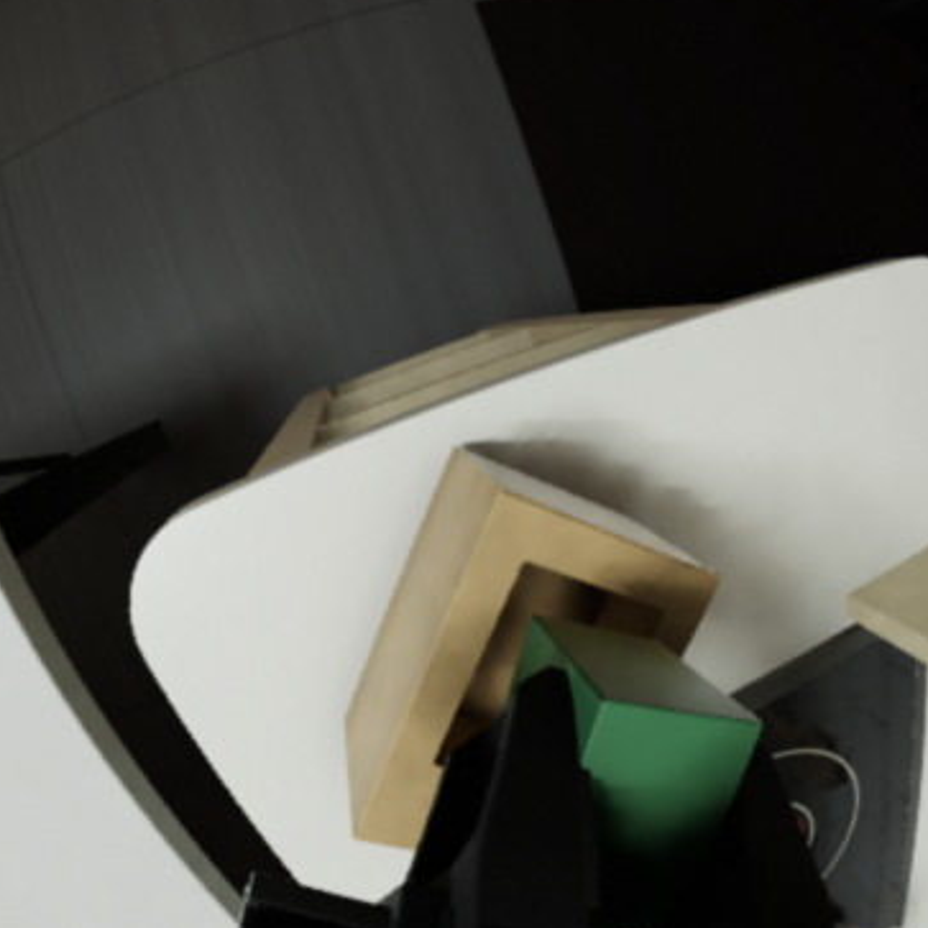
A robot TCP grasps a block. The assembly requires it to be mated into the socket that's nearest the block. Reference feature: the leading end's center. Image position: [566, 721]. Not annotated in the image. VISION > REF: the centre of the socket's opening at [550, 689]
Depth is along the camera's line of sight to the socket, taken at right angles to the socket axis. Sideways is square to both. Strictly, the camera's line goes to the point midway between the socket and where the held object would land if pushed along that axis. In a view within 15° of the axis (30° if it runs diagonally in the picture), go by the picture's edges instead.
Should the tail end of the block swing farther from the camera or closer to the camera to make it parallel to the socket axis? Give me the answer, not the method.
farther

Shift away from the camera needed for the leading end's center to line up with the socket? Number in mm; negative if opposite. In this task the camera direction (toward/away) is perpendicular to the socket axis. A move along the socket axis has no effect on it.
-4.8

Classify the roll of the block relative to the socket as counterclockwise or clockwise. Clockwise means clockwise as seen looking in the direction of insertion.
counterclockwise

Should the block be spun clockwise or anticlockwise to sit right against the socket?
clockwise

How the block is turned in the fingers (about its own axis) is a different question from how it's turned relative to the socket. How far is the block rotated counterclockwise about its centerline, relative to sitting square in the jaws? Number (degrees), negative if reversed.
7

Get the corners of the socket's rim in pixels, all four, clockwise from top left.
[524, 559], [666, 610], [571, 793], [431, 764]

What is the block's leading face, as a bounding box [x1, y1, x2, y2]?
[474, 612, 658, 812]

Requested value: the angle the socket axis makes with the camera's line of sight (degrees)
35°

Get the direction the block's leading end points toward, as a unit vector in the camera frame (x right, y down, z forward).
[-0.24, -0.17, 0.96]

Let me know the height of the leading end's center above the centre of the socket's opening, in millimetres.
4.8 mm

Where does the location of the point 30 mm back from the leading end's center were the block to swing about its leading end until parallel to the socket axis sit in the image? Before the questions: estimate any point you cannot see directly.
[630, 822]

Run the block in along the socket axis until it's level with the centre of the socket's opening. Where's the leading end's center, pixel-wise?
[558, 708]
